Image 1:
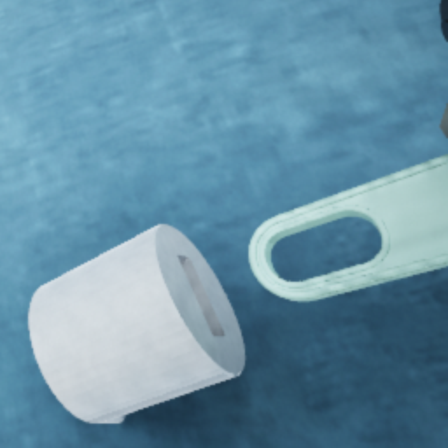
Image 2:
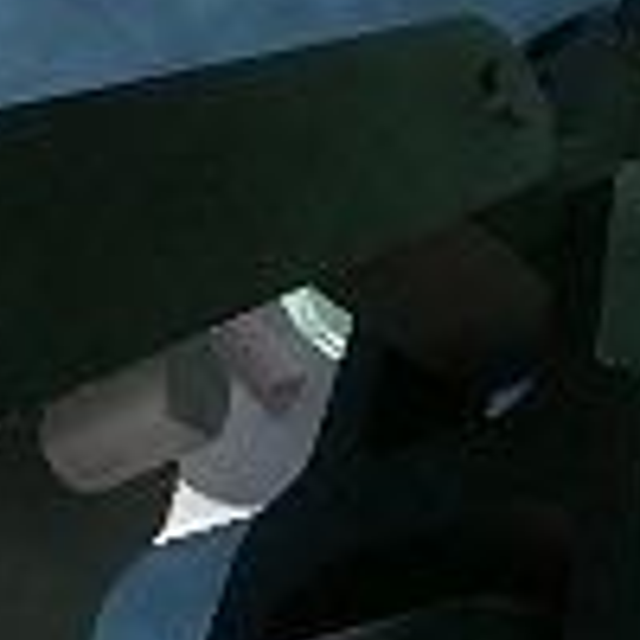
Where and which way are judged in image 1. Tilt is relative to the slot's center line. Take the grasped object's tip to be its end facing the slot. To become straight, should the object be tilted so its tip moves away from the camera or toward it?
It should be tilted so its tip moves away from the camera.

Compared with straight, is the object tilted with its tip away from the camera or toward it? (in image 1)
It's tilted with its tip toward the camera.

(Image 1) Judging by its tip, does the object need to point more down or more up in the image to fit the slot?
down
